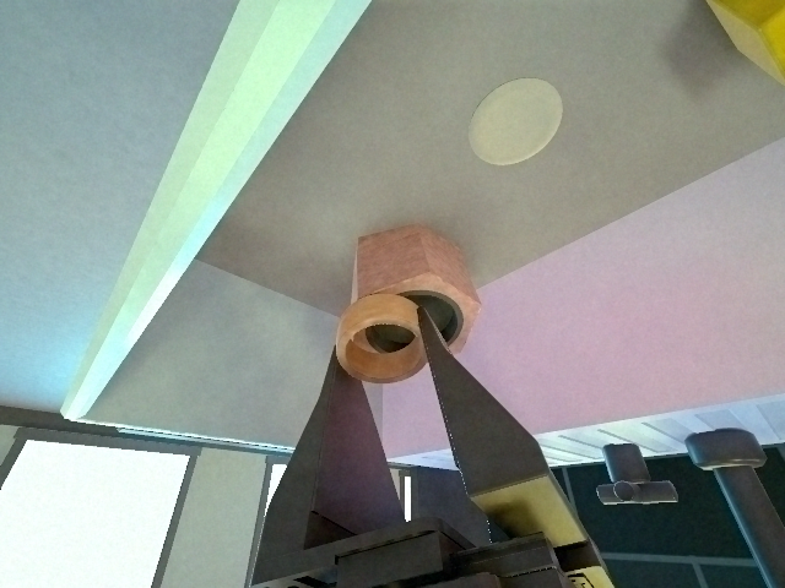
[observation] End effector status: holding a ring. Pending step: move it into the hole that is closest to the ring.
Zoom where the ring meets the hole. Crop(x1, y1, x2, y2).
crop(260, 190, 550, 480)
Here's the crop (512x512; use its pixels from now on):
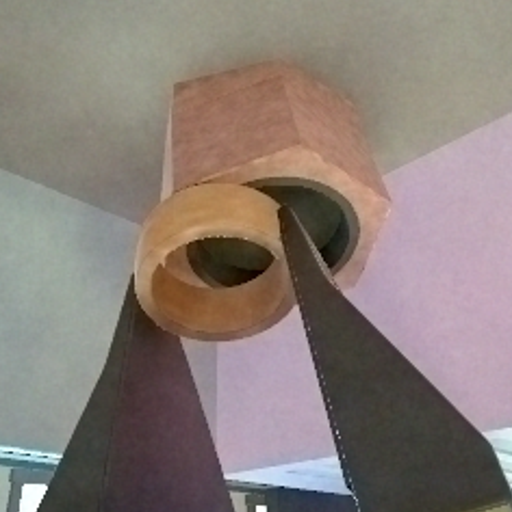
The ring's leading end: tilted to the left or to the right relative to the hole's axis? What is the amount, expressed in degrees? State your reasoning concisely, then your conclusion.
Leading end at x=217, y=244
10 mm back along its center line: x=218, y=271
If it were straight, that would be at x=220, y=273
The difference has a component of 1.4 px to the left
At about 4.01 px/mm, that's 1.4 / 4.01 = 0.3 mm
Its tail end leans asin(0.3 / 10) = 2° that way, so its leading end points to the right
=> 2° right
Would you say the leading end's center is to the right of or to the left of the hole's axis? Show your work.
Leading end at x=217, y=244, hole at x=273, y=243
Gap along the axis ≈ 2.7 mm
Pushed straight in, it lands at x=217, y=237
Its miss has a component of 54.6 px to the left
Scale that way ≈ 3.72 px/mm
Offset = 54.6 / 3.72 = 14.7 mm
=> Left
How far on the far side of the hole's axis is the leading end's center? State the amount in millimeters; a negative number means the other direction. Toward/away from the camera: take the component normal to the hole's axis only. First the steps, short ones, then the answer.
Leading end at x=217, y=244, hole at x=273, y=243
Gap along the axis ≈ 2.7 mm
Pushed straight in, it lands at x=217, y=237
Its miss has a component of 14.9 px nearer to the camera
Scale that way ≈ 2.59 px/mm
Offset = 14.9 / 2.59 = 5.8 mm
=> -5.8
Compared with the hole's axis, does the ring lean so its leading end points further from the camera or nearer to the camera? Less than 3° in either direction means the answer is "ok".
Further
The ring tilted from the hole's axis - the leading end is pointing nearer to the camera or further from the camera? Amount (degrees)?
4° further
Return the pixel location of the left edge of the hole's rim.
x=196, y=255
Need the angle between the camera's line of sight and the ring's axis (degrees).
42
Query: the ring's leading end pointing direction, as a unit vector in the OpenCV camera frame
[-0.05, -0.59, 0.81]
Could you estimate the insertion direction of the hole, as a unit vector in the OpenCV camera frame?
[-0.09, -0.64, 0.76]
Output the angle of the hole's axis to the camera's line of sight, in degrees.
47
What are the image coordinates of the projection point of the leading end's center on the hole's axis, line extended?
x=274, y=251
